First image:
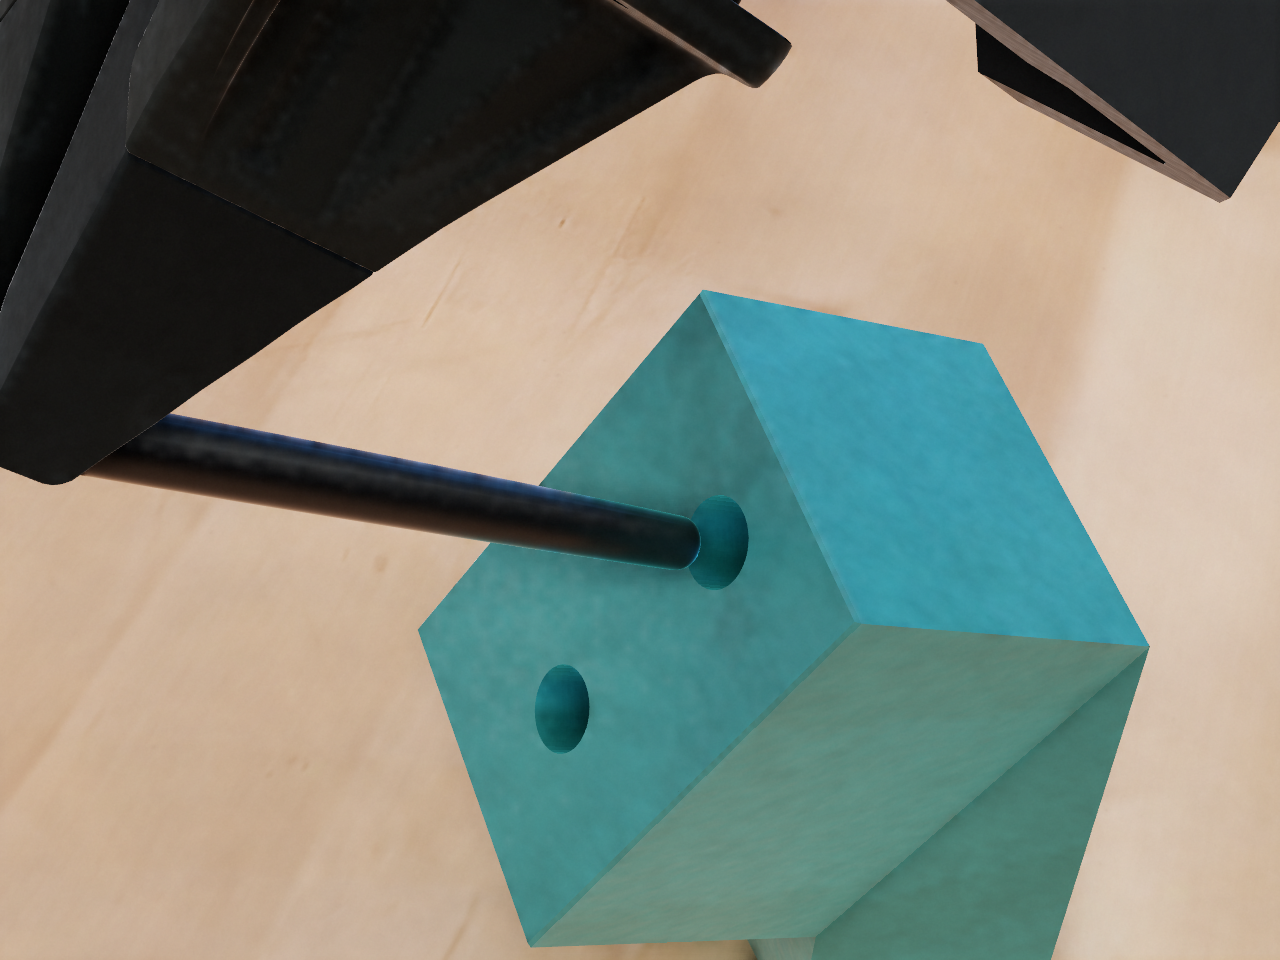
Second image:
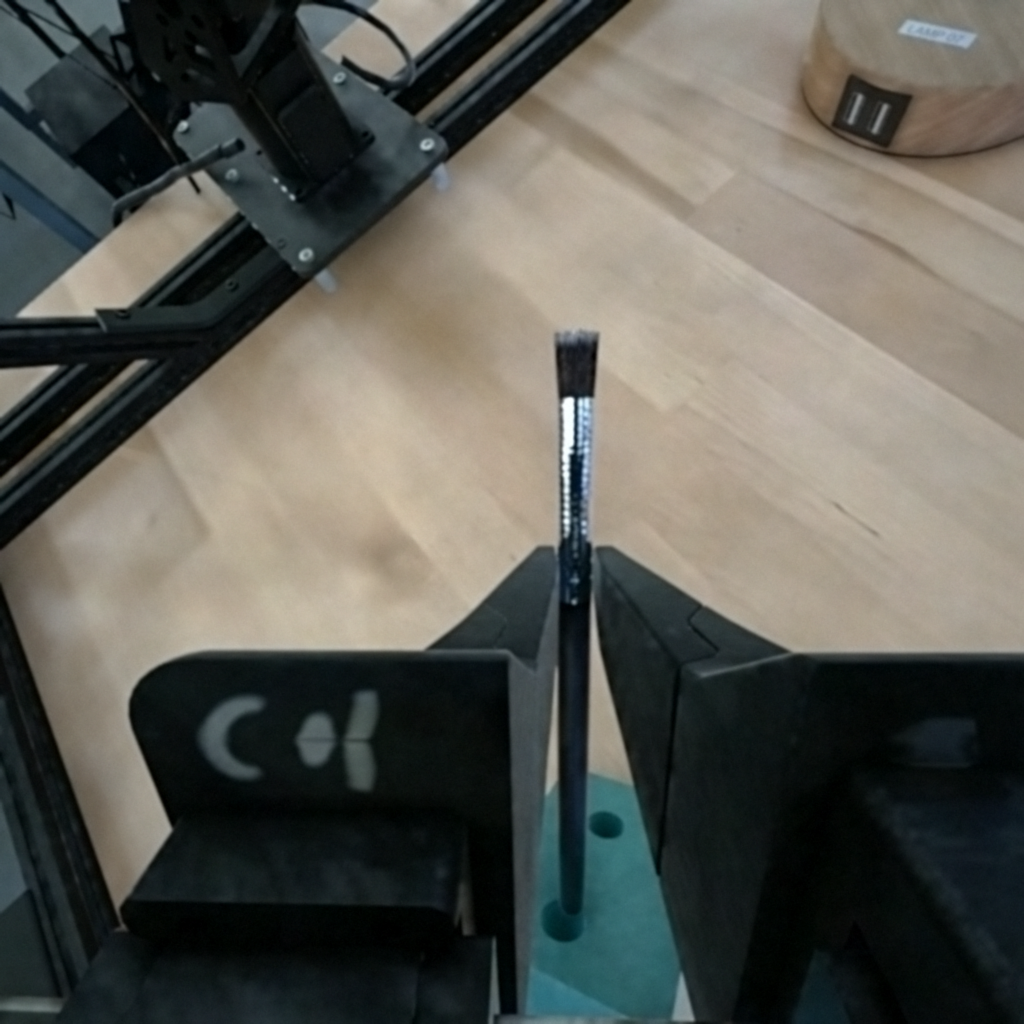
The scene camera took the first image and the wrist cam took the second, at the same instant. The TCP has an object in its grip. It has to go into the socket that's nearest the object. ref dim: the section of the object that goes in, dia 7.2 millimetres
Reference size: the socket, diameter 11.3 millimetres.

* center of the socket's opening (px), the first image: (716, 542)
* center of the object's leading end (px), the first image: (688, 544)
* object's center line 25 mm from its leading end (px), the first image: (525, 516)
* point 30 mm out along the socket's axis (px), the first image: (512, 521)
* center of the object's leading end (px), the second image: (571, 907)
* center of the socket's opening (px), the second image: (562, 919)
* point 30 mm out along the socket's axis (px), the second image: (563, 811)
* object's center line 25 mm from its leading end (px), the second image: (572, 823)
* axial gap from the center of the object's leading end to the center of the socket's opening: 0.002 m
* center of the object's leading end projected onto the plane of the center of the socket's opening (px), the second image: (571, 913)
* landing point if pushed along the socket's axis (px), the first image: (700, 546)
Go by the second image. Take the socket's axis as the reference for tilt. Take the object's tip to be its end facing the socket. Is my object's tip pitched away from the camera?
Yes.
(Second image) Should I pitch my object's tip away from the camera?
No.
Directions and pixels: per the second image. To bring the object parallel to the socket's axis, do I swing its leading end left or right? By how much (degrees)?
0°
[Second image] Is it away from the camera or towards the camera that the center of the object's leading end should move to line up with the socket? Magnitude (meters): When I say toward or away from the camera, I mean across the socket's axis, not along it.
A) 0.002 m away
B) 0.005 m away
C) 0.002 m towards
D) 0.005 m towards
C
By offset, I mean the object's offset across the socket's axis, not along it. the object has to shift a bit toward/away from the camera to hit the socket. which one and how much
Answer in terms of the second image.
toward, 2 mm
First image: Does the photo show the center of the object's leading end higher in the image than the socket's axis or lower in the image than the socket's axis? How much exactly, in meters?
0.001 m lower
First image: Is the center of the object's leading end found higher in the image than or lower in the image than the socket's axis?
lower
